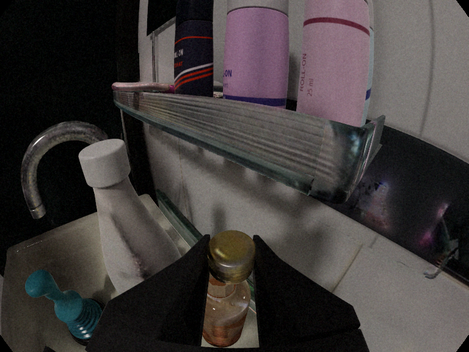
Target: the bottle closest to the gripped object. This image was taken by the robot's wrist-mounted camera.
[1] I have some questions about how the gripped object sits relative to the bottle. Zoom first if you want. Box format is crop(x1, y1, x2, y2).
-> crop(170, 220, 270, 320)
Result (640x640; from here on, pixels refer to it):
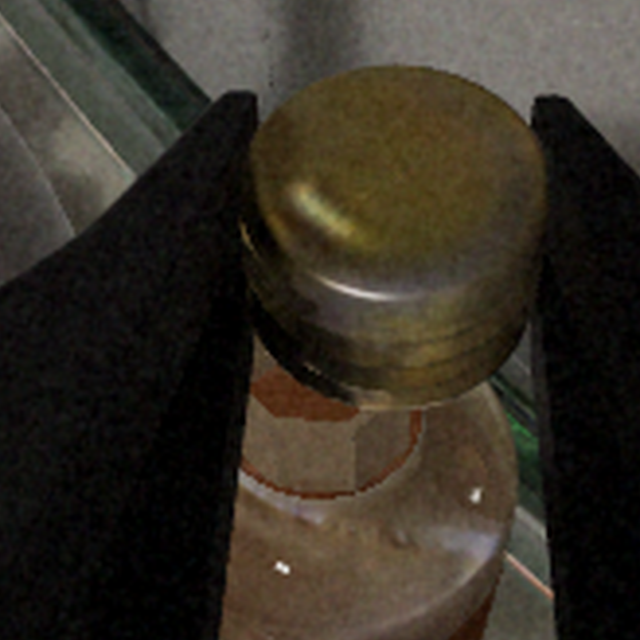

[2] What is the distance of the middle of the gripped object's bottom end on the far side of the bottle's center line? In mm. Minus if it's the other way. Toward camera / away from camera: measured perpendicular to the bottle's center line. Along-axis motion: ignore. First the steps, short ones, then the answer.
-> Leading end at (389, 284), bottle at (315, 350)
Gap along the axis ≈ 17.3 mm
Pushed straight on, it lands at (387, 378)
Its miss has a component of 28.1 px to the near side
Scale that way ≈ 8.04 px/mm
Offset = 28.1 / 8.04 = 3.5 mm
So: -3.5
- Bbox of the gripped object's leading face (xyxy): [245, 171, 532, 410]
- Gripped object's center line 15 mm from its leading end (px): (393, 193)
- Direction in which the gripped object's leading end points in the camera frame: [-0.04, 0.83, 0.55]
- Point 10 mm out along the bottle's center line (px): (312, 298)
